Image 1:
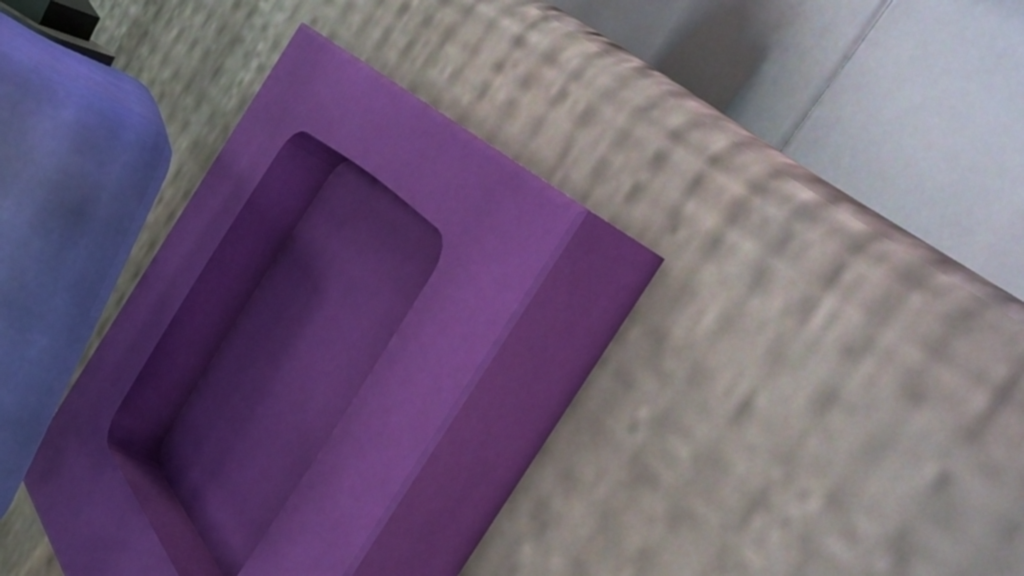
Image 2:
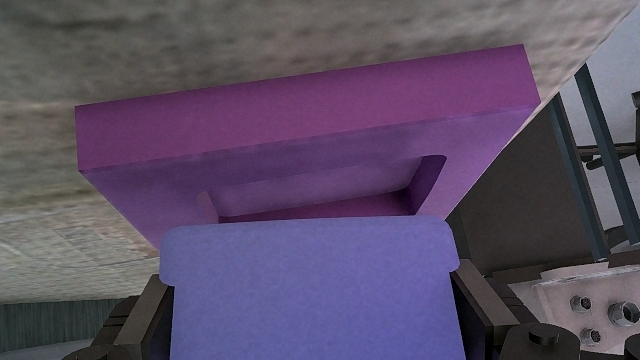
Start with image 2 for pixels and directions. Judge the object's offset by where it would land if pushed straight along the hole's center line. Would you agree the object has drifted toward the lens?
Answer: Yes
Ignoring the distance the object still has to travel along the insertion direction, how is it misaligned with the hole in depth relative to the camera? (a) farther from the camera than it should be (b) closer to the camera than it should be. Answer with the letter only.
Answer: b
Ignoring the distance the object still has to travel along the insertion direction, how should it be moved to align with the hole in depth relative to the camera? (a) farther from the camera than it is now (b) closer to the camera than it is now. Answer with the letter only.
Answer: a
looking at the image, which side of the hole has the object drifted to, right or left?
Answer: left
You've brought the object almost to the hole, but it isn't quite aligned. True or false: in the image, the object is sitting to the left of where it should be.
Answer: True
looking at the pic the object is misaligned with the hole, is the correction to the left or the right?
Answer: to the right
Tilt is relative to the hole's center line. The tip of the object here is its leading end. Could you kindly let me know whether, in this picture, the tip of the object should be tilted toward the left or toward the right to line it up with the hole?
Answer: The tip should be tilted toward the left.
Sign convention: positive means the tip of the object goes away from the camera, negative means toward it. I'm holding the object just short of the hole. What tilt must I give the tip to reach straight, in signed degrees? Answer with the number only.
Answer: -14
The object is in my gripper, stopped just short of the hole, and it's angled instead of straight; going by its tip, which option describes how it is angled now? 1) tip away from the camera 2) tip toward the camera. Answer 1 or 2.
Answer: 1
